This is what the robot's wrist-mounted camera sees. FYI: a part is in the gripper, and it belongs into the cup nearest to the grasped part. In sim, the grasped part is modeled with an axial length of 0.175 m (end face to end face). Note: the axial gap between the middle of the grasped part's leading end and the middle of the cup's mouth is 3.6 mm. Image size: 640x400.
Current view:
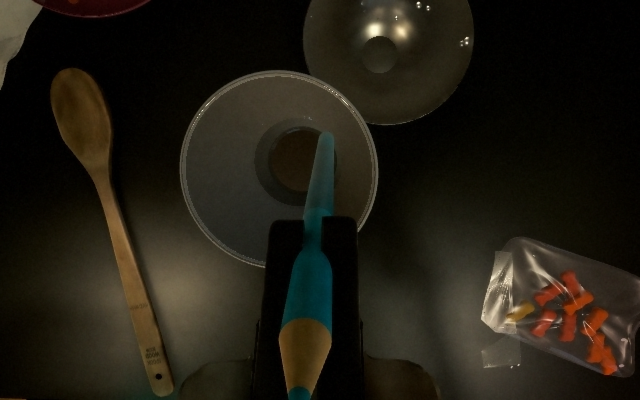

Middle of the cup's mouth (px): (278, 172)
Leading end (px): (326, 138)
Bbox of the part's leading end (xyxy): [318, 131, 334, 146]
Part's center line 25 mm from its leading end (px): (325, 149)
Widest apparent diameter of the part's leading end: 15 px
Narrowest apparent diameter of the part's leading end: 15 px
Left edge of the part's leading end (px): (318, 138)
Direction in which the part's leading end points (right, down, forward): [0.03, -0.30, 0.95]
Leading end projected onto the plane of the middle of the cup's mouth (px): (326, 138)
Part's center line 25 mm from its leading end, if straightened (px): (325, 138)
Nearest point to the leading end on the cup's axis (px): (277, 173)
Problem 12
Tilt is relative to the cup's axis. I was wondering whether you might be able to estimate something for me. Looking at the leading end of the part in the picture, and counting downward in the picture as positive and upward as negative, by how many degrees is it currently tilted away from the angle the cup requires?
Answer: -10.5°
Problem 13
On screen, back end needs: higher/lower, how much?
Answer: Higher, 10.5°
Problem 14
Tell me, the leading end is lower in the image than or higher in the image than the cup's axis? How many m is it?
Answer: 0.017 m higher
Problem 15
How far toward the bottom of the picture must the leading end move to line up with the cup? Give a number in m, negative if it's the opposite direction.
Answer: 0.017
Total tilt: 10.5 degrees
